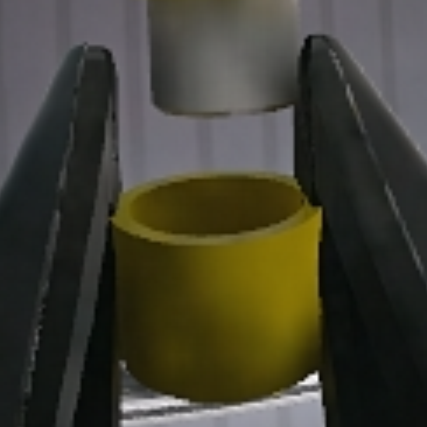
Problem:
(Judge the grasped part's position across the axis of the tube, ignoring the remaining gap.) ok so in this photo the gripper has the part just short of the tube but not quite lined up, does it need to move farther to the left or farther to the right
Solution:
farther to the right
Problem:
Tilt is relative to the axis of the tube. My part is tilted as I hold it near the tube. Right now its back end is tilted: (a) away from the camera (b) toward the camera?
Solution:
a
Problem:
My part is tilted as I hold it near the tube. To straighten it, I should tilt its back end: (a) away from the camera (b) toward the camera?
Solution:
b
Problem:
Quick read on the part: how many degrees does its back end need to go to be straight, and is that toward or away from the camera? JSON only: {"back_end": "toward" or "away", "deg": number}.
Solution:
{"back_end": "toward", "deg": 5}
